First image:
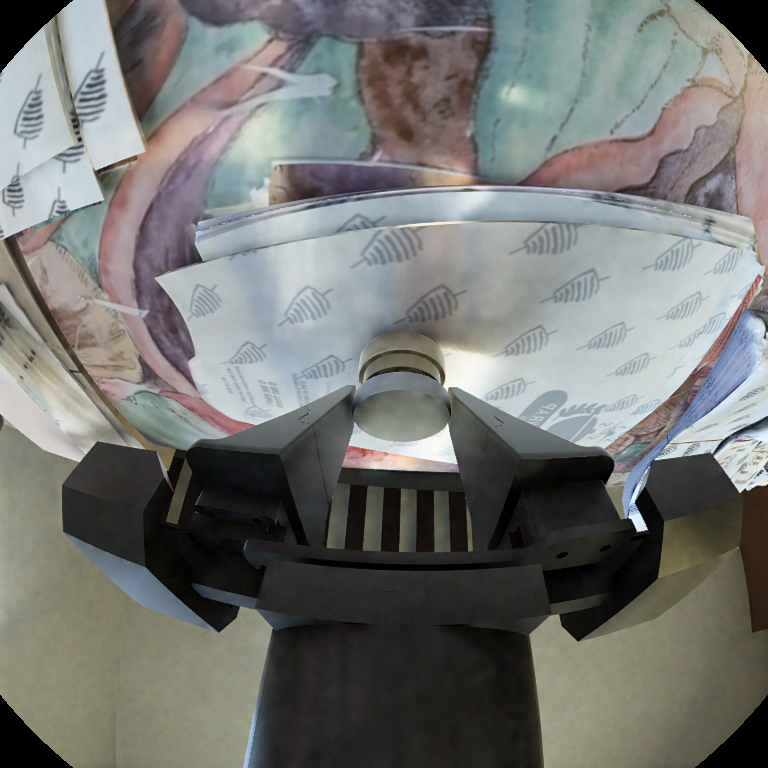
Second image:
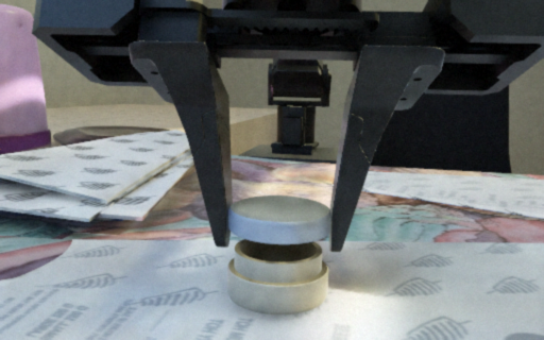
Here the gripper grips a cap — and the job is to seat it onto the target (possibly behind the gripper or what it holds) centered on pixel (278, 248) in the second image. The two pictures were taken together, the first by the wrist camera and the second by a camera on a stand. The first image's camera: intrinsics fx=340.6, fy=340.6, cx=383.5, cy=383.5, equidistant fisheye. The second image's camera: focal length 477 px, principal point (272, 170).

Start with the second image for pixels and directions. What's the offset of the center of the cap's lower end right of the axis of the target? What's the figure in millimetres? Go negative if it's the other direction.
0
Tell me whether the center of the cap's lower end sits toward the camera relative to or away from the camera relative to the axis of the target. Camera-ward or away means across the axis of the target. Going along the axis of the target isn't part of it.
Away
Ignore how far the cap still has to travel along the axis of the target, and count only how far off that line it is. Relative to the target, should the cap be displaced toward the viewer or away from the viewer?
Toward the viewer
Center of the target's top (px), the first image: (401, 392)
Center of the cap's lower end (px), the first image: (401, 402)
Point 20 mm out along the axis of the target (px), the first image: (400, 433)
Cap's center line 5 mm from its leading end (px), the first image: (401, 412)
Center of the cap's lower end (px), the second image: (279, 227)
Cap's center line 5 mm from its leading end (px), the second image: (279, 215)
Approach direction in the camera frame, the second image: [-0.02, 0.99, 0.17]
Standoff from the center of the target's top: 7 mm
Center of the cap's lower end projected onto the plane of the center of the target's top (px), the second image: (278, 245)
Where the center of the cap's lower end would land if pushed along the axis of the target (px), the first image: (402, 388)
